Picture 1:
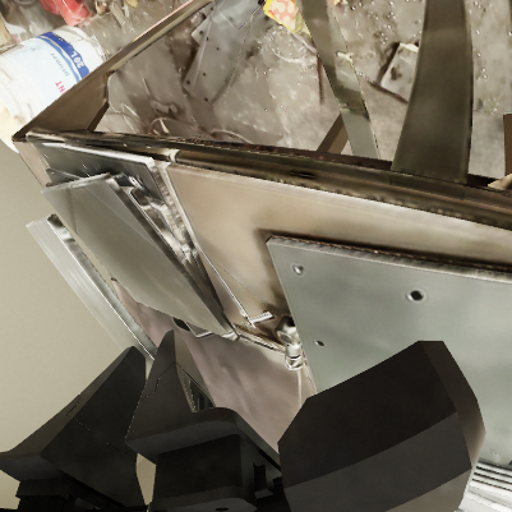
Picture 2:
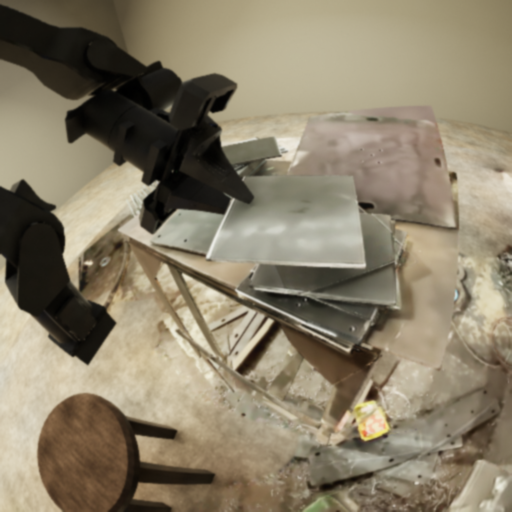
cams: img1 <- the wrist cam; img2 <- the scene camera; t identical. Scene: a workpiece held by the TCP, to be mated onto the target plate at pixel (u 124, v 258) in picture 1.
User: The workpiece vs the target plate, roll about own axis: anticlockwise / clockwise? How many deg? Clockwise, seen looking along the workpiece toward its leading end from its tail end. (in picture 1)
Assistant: 7° anticlockwise
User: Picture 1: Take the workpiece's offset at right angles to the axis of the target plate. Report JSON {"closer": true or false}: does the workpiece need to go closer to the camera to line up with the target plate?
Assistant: {"closer": false}
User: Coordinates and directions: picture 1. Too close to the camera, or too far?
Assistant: Too close.
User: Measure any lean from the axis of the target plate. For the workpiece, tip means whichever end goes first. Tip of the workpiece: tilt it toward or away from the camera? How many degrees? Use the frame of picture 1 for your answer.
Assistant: Away, 2°
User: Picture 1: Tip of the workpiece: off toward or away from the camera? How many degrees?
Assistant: Toward, 2°
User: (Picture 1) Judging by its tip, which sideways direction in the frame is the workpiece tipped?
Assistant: Right
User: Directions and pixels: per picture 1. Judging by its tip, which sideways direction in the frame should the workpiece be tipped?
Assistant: Left
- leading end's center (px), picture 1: [107, 310]
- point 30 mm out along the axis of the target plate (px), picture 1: [92, 291]
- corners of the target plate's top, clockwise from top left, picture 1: [39, 190], [104, 175], [234, 342], [134, 301]
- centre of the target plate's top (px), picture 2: [330, 245]
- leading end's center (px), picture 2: [290, 213]
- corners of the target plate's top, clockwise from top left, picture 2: [285, 209], [390, 214], [397, 303], [248, 286]
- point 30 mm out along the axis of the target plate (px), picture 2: [329, 219]
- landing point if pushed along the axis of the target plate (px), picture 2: [295, 243]
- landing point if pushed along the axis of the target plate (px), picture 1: [150, 264]
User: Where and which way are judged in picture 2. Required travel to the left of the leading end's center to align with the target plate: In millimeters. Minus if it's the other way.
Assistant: -34.6
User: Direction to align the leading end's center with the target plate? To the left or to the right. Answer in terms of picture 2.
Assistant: right
